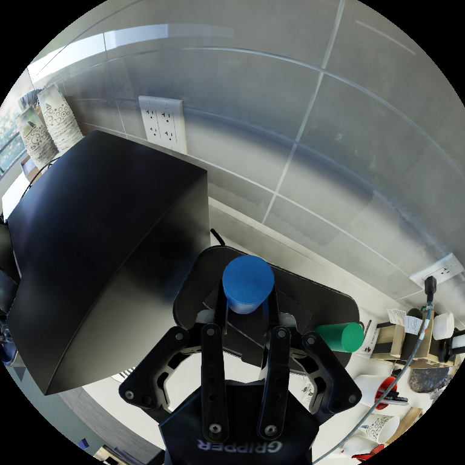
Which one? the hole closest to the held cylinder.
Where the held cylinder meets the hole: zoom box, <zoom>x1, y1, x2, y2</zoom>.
<zoom>180, 240, 280, 340</zoom>
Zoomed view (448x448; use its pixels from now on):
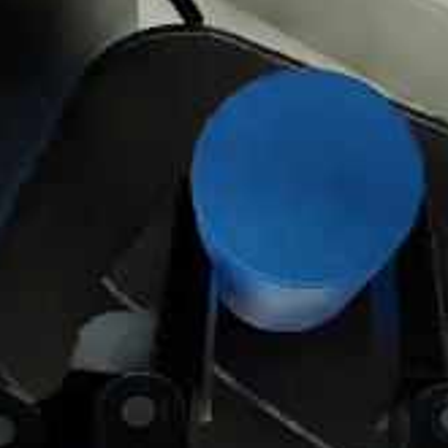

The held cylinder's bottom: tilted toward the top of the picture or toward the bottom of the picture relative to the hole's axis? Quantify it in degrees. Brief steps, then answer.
Bottom at [286, 257]
50 mm back along its center line: [303, 197]
If it were straight, that would be at [333, 206]
The difference has a component of 10.0 px toward the top of the picture
At about 6.68 px/mm, that's 10.0 / 6.68 = 1.5 mm
Its top leans asin(1.5 / 50) = 2° that way, so its bottom points toward the bottom of the picture
Final answer: 2 degrees down

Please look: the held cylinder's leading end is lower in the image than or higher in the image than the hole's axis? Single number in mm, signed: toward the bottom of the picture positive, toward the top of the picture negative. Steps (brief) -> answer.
Bottom at [286, 257], hole at [271, 258]
Gap along the axis ≈ 6.4 mm
Pushed straight in, it lands at [282, 261]
Its miss has a component of 2.7 px toward the bottom of the picture
Scale that way ≈ 4.62 px/mm
Offset = 2.7 / 4.62 = 0.6 mm
Final answer: +0.6

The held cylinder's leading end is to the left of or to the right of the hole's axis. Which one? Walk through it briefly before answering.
Bottom at [286, 257], hole at [271, 258]
Gap along the axis ≈ 6.4 mm
Pushed straight in, it lands at [282, 261]
Its miss has a component of 11.0 px right
Scale that way ≈ 4.76 px/mm
Offset = 11.0 / 4.76 = 2.3 mm
Final answer: right
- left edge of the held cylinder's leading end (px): [207, 257]
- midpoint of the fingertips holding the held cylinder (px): [293, 212]
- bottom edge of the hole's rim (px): [271, 337]
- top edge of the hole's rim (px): [270, 182]
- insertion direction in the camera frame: [-0.08, 0.48, 0.87]
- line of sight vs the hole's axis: 11 degrees
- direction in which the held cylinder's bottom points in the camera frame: [0.01, 0.51, 0.86]
